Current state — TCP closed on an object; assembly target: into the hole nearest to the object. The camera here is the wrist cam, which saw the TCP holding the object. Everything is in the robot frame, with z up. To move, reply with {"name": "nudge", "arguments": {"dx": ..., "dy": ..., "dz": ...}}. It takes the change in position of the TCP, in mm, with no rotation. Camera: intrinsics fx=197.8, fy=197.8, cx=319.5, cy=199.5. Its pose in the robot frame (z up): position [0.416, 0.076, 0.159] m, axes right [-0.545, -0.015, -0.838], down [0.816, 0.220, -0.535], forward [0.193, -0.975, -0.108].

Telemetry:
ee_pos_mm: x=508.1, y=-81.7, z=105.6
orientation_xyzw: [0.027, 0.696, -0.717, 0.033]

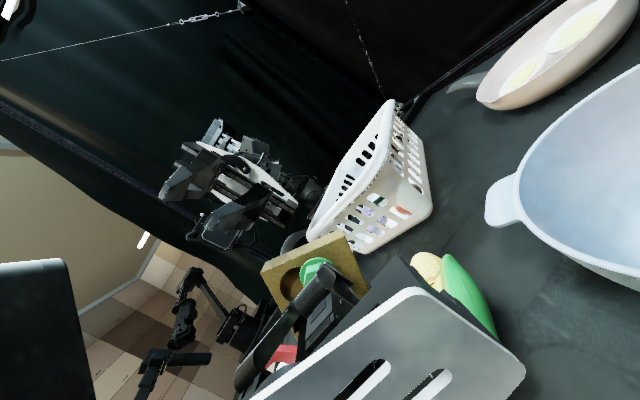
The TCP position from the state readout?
x=508.1, y=-81.7, z=105.6

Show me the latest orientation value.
[0.027, 0.696, -0.717, 0.033]
